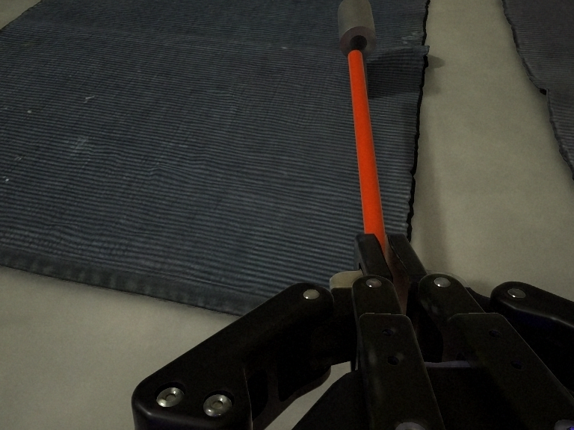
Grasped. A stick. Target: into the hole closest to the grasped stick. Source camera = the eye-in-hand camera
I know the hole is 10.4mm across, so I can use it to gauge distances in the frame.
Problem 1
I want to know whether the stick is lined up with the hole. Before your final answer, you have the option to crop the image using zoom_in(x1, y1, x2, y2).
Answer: zoom_in(300, 0, 400, 100)
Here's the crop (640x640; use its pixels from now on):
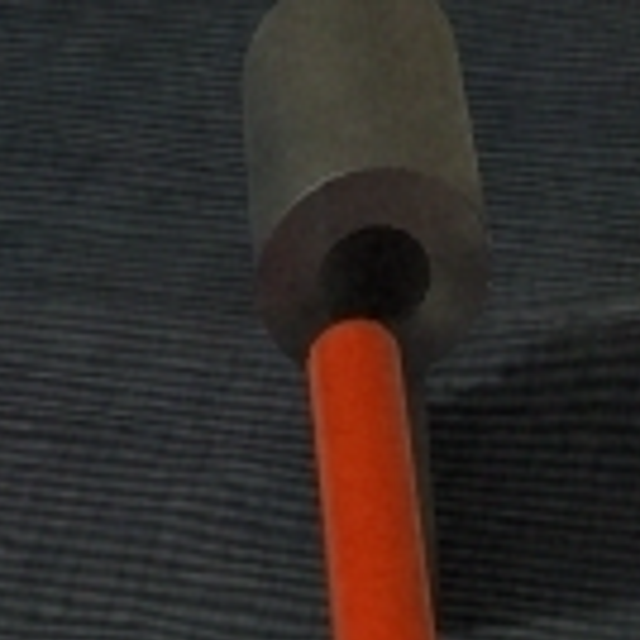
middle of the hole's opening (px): [373, 280]
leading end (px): [353, 357]
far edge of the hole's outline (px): [379, 331]
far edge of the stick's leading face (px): [357, 396]
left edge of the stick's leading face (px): [307, 366]
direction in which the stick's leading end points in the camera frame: [0.02, -0.81, 0.59]
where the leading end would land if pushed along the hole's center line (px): [345, 290]
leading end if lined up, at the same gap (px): [381, 347]
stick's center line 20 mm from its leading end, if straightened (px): [366, 483]
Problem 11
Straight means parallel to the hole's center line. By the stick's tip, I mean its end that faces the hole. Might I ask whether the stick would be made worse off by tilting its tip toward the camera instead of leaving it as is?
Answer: Yes
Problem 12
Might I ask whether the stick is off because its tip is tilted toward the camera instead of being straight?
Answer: Yes
